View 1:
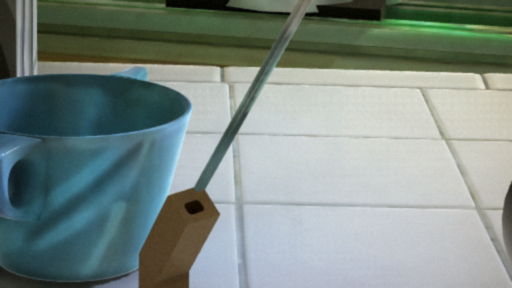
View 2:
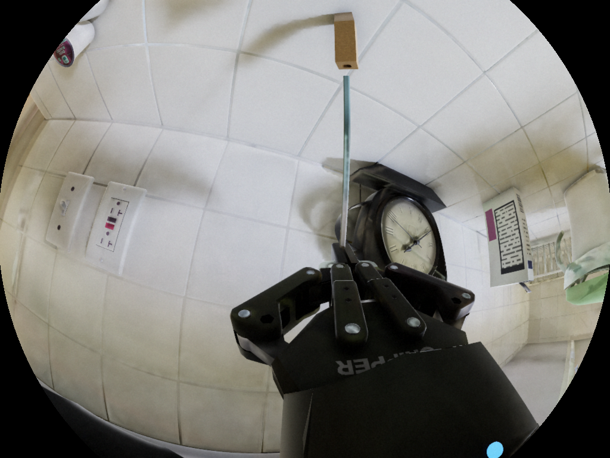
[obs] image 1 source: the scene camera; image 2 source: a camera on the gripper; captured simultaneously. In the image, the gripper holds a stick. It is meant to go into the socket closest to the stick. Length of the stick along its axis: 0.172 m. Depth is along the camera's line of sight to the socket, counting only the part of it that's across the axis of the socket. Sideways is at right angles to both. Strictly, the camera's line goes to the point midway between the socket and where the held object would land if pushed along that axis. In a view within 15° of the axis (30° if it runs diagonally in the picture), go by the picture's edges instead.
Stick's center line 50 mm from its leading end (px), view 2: [346, 144]

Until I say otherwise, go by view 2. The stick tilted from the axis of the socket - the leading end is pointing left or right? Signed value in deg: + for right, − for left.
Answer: -1

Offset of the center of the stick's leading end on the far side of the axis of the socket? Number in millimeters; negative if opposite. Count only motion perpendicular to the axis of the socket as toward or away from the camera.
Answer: -1.9

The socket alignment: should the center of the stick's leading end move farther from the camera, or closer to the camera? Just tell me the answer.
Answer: Farther
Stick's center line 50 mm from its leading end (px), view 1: [247, 102]
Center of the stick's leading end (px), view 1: [199, 187]
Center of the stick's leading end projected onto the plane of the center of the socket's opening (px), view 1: [191, 202]

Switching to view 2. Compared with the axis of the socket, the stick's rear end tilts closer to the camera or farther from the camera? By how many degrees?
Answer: Farther, 1°

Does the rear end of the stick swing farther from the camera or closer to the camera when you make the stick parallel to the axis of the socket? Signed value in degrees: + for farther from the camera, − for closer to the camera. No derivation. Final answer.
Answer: -1
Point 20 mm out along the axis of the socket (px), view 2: [346, 90]
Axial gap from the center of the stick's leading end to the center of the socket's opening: 9.4 mm
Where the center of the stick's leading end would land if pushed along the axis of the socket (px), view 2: [346, 65]
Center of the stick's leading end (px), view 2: [346, 76]
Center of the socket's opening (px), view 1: [194, 207]
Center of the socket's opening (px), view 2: [346, 66]
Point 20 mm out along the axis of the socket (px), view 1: [211, 174]

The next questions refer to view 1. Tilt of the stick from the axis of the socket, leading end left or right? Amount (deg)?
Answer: Left, 1°

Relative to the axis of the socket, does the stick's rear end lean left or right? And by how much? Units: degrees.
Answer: Right, 1°
